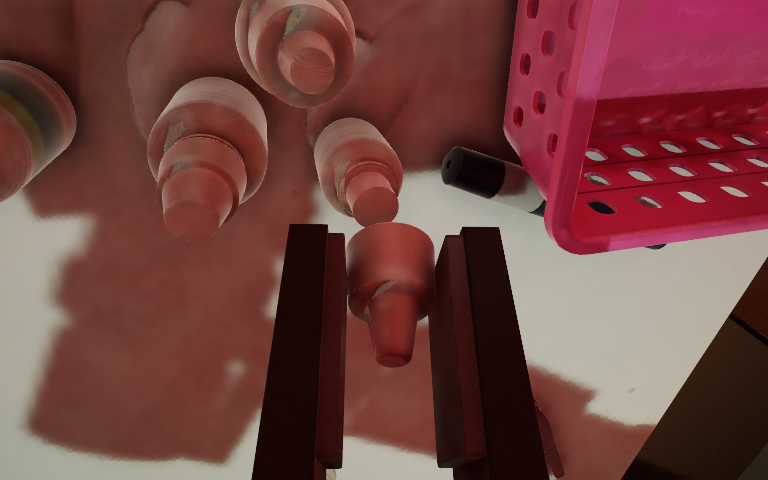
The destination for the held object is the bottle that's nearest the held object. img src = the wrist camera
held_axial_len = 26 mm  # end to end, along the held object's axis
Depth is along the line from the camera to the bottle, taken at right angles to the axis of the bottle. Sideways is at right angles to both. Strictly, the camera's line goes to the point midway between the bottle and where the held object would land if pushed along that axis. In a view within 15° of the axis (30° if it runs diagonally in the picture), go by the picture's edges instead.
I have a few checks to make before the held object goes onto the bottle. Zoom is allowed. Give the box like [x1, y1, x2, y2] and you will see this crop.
[210, 80, 550, 420]
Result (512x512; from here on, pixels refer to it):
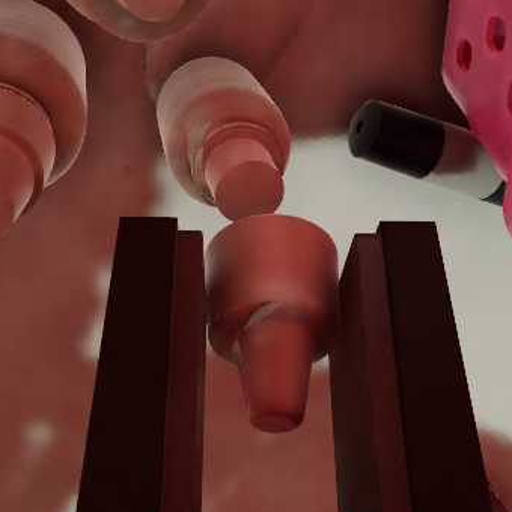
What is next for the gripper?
Tilt the held object's rear end 17.3° right and 14.1° towards the camera, pivoting on its leading end. Move the held object 1.2 mm right and 4.9 mm away from the camera. Then slide it straight on.
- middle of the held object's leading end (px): (271, 256)
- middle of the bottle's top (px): (250, 193)
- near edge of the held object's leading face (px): (245, 214)
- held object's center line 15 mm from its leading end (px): (273, 346)
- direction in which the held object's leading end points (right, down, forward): [-0.02, -0.76, 0.65]
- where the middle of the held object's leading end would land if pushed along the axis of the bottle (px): (234, 174)
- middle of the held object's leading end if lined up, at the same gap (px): (290, 278)
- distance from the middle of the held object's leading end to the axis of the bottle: 5.0 mm
